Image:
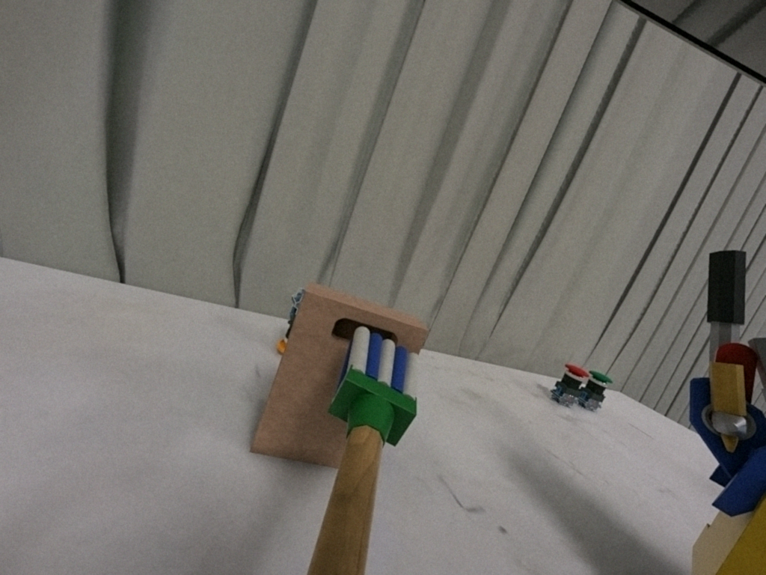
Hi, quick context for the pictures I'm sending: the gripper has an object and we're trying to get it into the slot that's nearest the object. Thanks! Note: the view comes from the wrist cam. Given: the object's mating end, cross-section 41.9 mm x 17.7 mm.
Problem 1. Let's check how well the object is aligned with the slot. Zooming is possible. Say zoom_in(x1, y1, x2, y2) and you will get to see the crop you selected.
zoom_in(300, 205, 670, 575)
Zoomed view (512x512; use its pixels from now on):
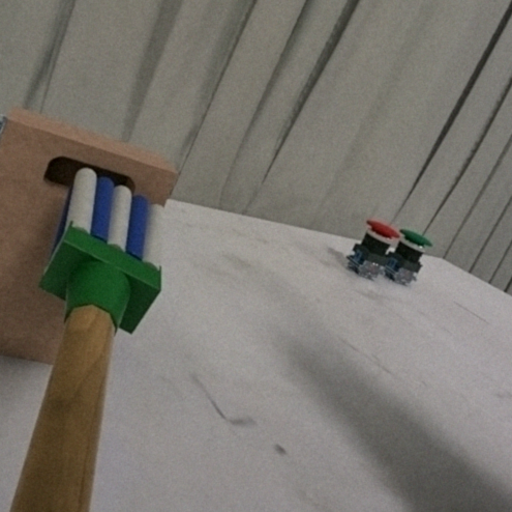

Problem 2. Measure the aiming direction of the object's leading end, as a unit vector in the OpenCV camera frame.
[0.11, -0.27, 0.96]

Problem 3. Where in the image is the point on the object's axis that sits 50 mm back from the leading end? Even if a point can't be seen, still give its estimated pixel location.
(100, 281)

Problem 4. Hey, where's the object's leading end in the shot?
(117, 201)

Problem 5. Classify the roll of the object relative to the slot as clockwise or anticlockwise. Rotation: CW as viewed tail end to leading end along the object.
clockwise

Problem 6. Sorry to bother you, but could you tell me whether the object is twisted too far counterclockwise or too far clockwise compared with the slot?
Clockwise

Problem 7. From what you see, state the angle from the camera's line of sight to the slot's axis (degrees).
23 degrees

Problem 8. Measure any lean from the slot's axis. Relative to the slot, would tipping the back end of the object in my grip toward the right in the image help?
Yes

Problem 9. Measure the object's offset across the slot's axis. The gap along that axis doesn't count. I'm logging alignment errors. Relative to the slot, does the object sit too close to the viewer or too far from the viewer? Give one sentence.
It sits too far from the viewer.

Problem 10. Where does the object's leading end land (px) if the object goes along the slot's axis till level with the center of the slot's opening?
(110, 184)

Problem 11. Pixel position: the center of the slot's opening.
(89, 184)
